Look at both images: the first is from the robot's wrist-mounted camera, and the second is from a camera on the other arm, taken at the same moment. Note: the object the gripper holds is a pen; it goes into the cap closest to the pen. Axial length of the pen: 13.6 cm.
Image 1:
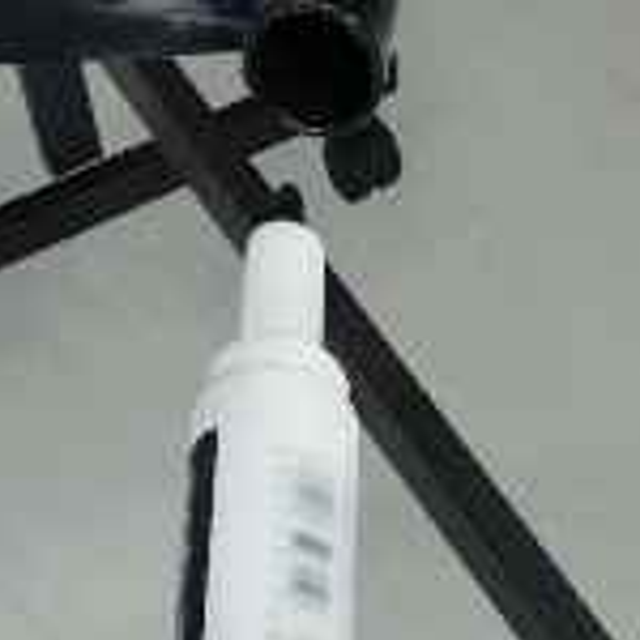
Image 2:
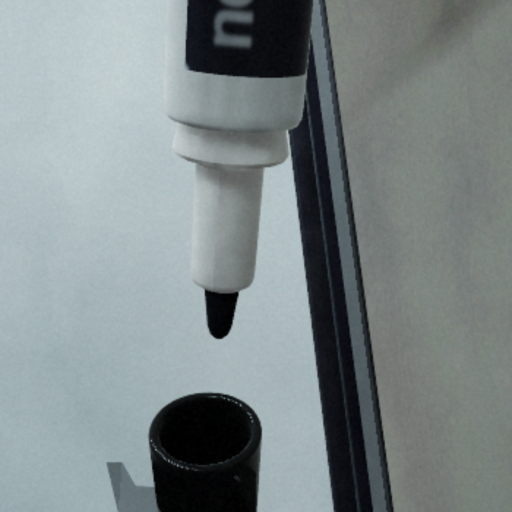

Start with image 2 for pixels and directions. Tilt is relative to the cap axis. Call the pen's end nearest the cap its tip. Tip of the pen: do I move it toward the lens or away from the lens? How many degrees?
Away from the lens, 9°

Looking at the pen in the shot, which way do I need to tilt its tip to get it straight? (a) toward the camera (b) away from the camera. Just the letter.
b

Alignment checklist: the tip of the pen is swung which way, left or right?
left

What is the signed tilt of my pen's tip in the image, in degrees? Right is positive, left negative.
-4°

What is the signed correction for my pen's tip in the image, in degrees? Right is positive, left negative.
4°

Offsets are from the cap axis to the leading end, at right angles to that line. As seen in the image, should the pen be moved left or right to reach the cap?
Left

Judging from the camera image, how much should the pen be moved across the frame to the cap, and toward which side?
2 mm toward the left
